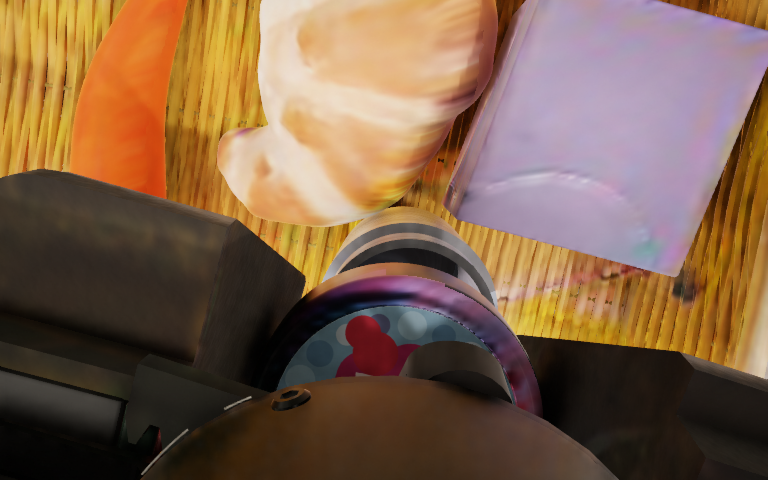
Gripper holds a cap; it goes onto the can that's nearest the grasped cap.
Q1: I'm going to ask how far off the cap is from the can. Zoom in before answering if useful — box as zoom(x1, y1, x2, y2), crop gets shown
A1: zoom(160, 60, 580, 480)
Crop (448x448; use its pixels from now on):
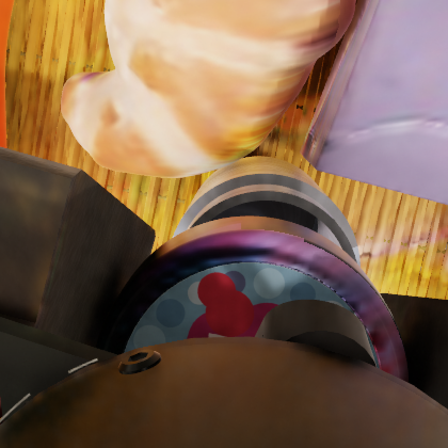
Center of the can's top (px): (265, 284)
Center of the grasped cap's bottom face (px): (249, 356)
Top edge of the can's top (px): (265, 189)
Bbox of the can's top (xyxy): [171, 191, 358, 374]
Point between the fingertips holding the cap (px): (258, 280)
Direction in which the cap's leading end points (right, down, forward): [0.01, -0.10, 0.99]
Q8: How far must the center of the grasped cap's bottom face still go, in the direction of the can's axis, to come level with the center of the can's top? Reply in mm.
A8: Hard to tell from nearly end-on: roughly 20 to 38 mm. A side view would settle it.
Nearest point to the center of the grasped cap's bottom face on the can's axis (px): (269, 326)
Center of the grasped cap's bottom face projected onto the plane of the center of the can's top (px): (248, 308)
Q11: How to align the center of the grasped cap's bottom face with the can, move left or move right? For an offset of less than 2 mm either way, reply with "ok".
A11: Right
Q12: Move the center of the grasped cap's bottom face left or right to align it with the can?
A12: Right
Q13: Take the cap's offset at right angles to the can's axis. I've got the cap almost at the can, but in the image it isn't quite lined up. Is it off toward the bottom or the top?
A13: bottom
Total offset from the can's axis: 6.4 mm
